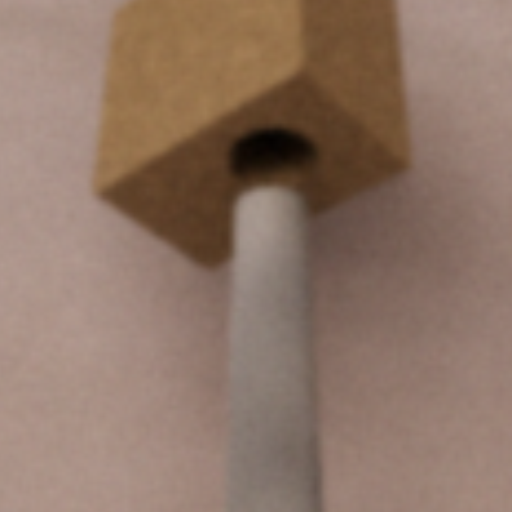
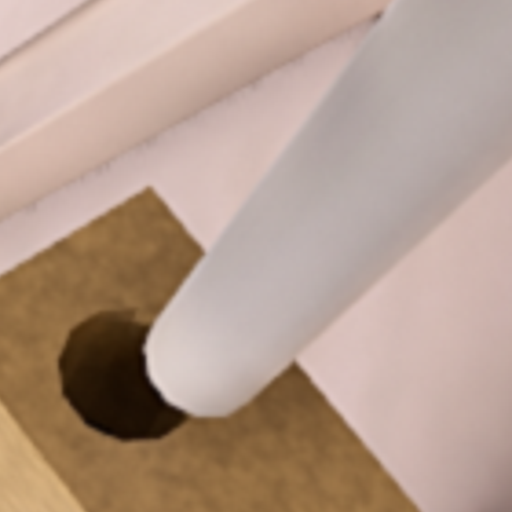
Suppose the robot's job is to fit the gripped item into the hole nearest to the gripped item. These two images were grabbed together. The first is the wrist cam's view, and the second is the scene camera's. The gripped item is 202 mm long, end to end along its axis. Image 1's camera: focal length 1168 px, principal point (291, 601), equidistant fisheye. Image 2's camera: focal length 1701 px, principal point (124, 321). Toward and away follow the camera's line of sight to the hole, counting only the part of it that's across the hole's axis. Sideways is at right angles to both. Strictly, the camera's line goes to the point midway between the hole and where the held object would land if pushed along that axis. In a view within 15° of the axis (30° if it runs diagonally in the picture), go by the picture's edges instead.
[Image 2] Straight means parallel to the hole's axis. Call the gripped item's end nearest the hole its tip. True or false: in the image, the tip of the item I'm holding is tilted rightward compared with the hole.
False

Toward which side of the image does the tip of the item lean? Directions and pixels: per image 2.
Left

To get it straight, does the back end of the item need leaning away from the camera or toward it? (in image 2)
Toward the camera

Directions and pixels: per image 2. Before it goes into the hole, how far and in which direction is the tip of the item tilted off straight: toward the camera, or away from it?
3.3° toward the camera

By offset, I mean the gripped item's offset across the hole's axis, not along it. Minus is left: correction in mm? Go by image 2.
-3.7 mm

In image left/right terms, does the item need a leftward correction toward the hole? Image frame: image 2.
Yes
